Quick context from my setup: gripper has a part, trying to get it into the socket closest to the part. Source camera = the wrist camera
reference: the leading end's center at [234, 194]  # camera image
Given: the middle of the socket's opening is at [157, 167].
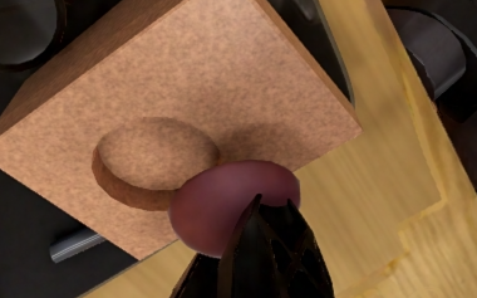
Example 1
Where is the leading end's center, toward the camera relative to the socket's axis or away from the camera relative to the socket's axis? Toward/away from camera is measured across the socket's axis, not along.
toward

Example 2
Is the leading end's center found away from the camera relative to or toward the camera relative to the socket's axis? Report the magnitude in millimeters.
toward, 10.2 mm
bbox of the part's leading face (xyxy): [169, 157, 295, 225]
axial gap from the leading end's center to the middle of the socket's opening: 20.0 mm
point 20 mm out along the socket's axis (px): [151, 217]
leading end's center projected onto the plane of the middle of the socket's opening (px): [231, 146]

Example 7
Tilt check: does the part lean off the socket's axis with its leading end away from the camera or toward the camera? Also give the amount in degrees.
toward, 12°
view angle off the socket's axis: 47°
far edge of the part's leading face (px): [227, 225]
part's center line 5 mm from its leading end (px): [237, 210]
